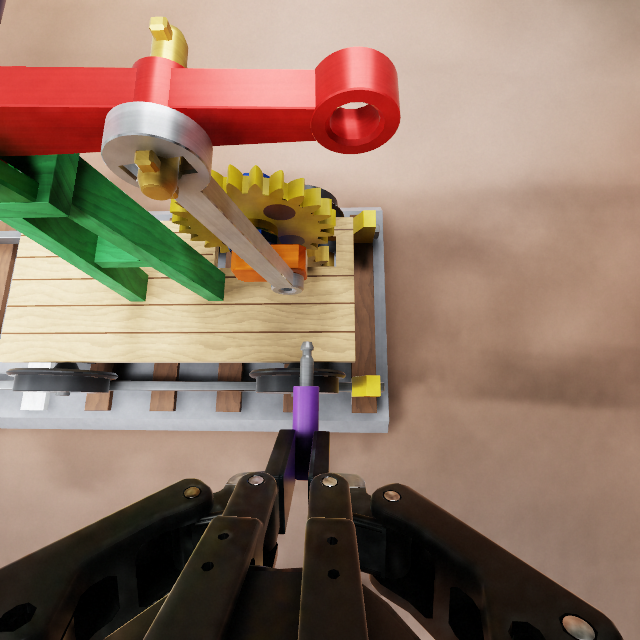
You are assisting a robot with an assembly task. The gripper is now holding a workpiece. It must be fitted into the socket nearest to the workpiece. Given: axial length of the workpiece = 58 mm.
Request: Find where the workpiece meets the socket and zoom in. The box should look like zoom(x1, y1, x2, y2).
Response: zoom(200, 250, 390, 440)
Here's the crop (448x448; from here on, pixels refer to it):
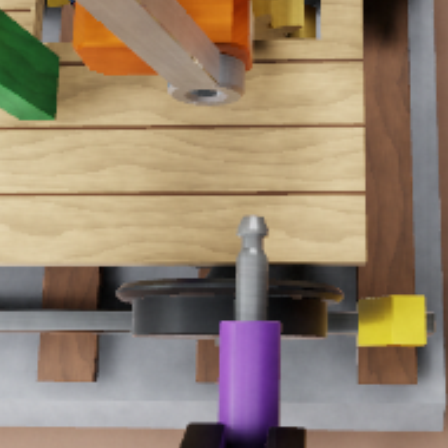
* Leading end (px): (253, 216)
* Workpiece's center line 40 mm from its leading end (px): (248, 434)
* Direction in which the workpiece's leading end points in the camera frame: [0.01, -0.98, 0.19]
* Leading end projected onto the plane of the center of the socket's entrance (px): (254, 99)
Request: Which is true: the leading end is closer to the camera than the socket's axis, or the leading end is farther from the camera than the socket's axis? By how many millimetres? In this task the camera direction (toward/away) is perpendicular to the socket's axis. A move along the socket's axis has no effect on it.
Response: Farther, 1.9 mm
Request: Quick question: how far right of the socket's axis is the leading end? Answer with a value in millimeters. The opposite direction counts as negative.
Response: 9.4
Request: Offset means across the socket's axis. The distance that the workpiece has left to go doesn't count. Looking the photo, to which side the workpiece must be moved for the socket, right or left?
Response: Left
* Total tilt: 1°
